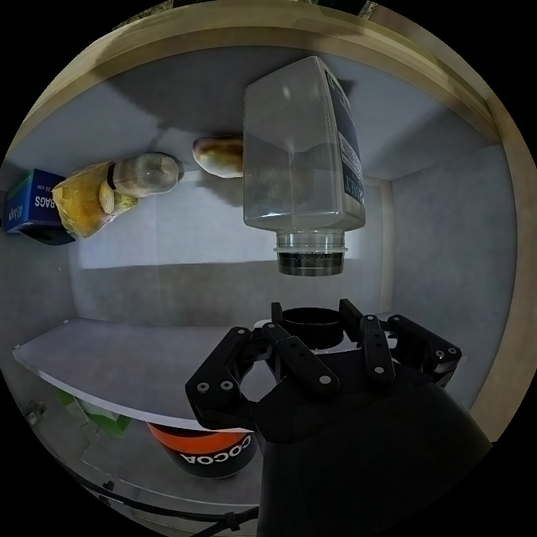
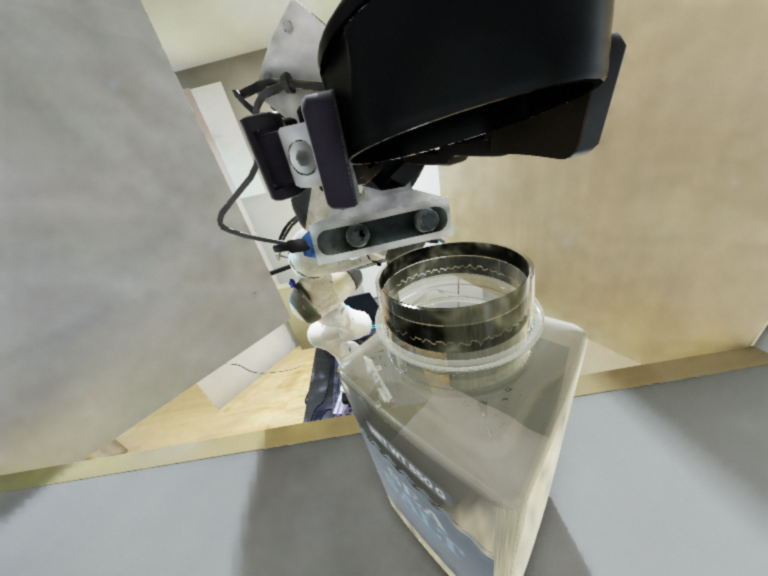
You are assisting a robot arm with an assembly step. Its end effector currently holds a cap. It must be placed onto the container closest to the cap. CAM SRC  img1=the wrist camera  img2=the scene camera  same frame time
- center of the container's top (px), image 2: (447, 267)
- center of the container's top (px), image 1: (310, 271)
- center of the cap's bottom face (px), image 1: (312, 314)
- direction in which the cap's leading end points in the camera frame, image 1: [0.00, -1.00, -0.04]
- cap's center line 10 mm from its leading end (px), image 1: (311, 326)
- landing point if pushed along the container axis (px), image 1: (313, 270)
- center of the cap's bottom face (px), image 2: (453, 134)
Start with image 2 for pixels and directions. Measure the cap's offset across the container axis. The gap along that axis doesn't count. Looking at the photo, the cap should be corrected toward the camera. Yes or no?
No
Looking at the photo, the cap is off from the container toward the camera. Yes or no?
Yes
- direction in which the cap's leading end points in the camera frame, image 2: [0.24, 0.89, 0.38]
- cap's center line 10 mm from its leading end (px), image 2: (448, 83)
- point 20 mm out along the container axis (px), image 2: (442, 205)
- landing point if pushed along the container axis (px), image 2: (461, 270)
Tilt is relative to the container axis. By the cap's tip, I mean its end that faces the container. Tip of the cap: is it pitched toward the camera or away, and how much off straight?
Toward, 4.6°
